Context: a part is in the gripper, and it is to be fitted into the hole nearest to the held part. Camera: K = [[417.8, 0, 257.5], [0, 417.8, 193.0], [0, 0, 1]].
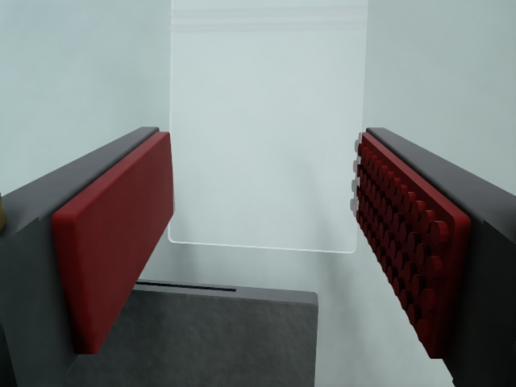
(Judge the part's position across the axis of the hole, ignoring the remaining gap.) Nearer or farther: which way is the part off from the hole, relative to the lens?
Nearer

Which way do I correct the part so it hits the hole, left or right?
left

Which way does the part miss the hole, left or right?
right

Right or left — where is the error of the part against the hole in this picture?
Right
